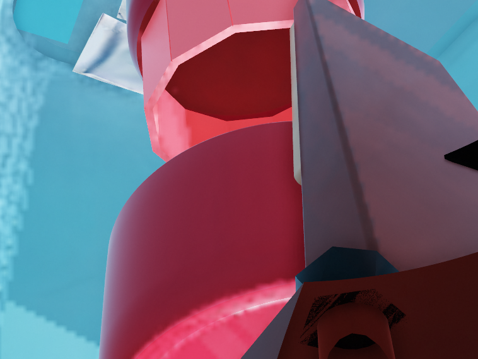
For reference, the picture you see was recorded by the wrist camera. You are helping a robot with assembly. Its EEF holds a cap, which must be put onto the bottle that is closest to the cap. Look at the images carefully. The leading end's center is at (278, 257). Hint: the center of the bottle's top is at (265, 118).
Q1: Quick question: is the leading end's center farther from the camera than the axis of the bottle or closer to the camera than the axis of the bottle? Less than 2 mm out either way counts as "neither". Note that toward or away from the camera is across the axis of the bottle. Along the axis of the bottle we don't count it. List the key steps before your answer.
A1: Leading end at (278, 257), bottle at (265, 118)
Gap along the axis ≈ 27.9 mm
Pushed straight on, it lands at (250, 118)
Its miss has a component of 3.0 px closer to the camera
Scale that way ≈ 3.84 px/mm
Offset = 3.0 / 3.84 = 0.8 mm
So: neither

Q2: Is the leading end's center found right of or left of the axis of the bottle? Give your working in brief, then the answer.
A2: Leading end at (278, 257), bottle at (265, 118)
Gap along the axis ≈ 27.9 mm
Pushed straight on, it lands at (250, 118)
Its miss has a component of 14.8 px left
Scale that way ≈ 5.65 px/mm
Offset = 14.8 / 5.65 = 2.6 mm
So: left

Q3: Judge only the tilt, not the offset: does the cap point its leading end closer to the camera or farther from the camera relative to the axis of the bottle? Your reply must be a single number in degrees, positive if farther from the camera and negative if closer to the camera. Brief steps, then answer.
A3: Leading end at (278, 257)
10 mm back along its center line: (289, 314)
If it were straight, that would be at (290, 322)
The difference has a component of 6.3 px closer to the camera
At about 2.86 px/mm, that's 6.3 / 2.86 = 2.2 mm
Its rear end leans asin(2.2 / 10) = 13° that way, so its leading end points farther from the camera
So: 13
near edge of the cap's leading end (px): (247, 124)
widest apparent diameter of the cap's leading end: 338 px
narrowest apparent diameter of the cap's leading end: 226 px
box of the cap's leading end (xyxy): [108, 119, 442, 351]
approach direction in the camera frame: [-0.13, -0.79, 0.59]
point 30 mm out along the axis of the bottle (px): (298, 269)
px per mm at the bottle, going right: 5.6
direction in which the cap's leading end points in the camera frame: [-0.10, -0.65, 0.75]
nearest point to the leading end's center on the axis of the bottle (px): (296, 256)
